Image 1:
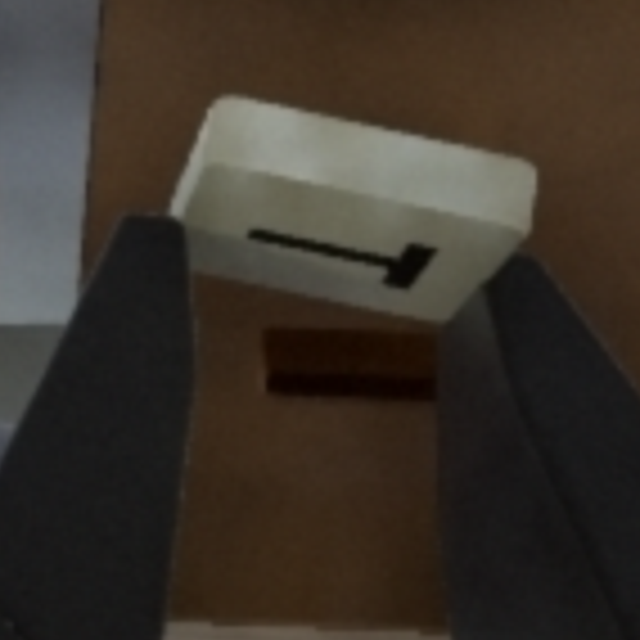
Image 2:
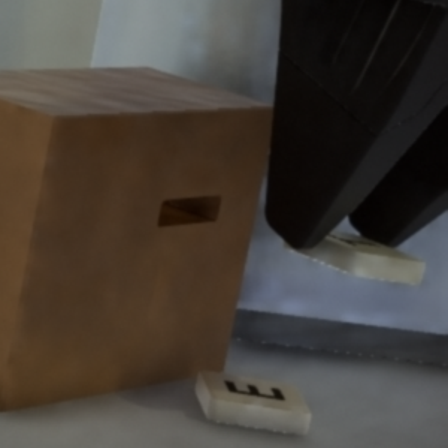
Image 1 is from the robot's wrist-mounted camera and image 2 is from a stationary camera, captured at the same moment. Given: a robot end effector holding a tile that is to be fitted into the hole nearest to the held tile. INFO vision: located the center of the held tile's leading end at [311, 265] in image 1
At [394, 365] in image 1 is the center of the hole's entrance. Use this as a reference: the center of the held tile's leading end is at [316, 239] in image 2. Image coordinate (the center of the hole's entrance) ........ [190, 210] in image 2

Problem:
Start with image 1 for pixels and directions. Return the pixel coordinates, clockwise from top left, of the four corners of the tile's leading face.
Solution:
[170, 201], [461, 263], [452, 329], [157, 267]
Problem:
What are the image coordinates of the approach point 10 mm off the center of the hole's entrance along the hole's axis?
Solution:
[396, 323]
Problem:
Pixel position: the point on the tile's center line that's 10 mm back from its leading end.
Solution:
[342, 214]
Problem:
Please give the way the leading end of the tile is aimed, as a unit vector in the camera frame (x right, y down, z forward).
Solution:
[-0.16, 0.29, 0.94]
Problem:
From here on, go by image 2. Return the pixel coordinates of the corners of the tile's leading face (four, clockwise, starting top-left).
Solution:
[284, 222], [354, 233], [347, 256], [278, 246]
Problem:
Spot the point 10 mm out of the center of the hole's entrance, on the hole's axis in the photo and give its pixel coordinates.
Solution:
[233, 225]
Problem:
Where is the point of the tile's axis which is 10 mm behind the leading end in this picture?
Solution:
[355, 254]
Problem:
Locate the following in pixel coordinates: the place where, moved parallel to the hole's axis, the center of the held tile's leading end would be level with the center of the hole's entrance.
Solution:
[208, 203]
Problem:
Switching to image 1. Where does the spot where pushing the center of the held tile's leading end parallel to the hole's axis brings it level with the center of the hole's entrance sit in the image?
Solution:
[316, 377]
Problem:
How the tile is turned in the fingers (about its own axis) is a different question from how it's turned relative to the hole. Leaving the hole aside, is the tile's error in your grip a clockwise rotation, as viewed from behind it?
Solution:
Yes
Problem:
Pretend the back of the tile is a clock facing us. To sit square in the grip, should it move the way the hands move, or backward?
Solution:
It should move backward, 7°.
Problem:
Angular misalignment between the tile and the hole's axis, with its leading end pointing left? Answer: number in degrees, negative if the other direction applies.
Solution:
12
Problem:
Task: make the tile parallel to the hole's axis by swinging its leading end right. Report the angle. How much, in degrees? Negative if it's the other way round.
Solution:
12
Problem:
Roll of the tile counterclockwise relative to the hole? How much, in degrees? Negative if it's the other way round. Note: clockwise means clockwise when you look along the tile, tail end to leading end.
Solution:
-6
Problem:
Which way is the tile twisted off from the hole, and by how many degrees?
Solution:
Clockwise, 6°
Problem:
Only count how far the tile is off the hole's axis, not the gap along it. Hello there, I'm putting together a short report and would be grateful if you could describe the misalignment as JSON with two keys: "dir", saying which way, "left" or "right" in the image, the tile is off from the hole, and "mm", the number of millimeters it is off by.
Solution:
{"dir": "left", "mm": 5.7}
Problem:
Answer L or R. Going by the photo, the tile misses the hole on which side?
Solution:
L
